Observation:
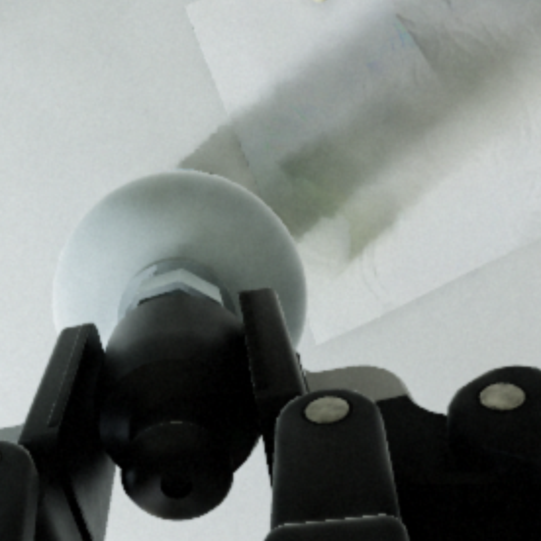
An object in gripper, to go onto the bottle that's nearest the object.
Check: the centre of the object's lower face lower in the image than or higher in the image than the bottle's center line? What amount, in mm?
lower, 2.8 mm

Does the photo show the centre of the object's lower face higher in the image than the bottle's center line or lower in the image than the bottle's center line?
lower

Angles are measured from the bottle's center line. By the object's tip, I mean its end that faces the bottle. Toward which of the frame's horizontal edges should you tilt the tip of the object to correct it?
Toward the bottom edge

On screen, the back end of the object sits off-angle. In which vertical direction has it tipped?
Down
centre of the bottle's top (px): [173, 339]
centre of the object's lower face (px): [180, 362]
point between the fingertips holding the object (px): [177, 358]
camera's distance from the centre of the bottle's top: 12.9 cm
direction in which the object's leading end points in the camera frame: [-0.01, -0.32, 0.95]

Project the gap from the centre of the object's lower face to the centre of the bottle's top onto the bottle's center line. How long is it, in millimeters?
Unclear from nearly end-on: probably 0 to 13 mm. A look from the side would settle it.
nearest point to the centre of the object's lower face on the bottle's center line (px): [172, 347]
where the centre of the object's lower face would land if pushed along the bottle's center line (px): [181, 353]
